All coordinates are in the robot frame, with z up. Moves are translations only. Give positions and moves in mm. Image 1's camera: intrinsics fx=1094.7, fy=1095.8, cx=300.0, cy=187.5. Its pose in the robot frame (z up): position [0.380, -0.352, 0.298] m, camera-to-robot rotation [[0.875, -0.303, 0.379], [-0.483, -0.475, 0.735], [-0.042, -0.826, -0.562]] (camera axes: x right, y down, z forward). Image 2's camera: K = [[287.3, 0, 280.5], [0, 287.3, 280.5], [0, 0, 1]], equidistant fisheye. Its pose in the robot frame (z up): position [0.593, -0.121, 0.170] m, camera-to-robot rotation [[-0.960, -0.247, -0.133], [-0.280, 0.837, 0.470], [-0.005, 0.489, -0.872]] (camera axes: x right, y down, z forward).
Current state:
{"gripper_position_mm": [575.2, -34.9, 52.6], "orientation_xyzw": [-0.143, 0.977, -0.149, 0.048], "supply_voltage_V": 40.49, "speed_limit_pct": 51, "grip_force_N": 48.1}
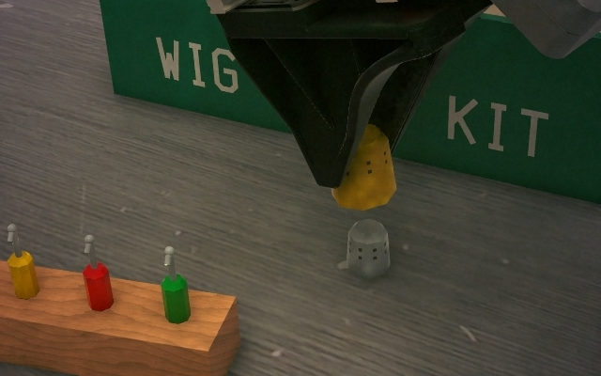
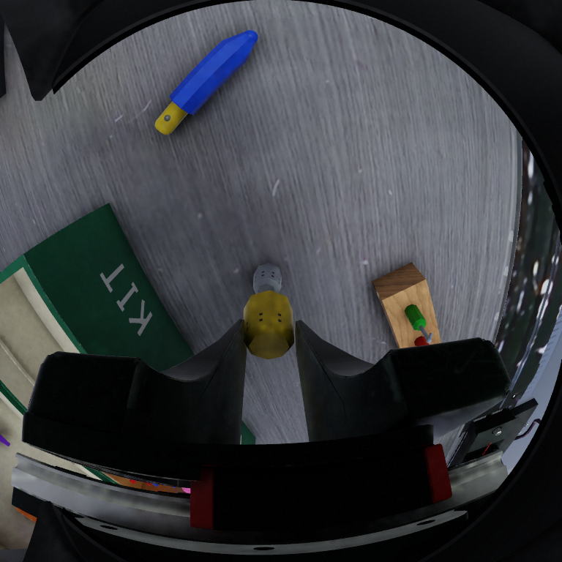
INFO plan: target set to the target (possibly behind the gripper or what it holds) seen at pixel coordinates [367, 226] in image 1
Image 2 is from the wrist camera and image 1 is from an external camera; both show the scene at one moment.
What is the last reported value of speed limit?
51%
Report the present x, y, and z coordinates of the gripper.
[575.2, -34.9, 52.6]
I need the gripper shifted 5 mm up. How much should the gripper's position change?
[0.0, 0.0, 5.0]
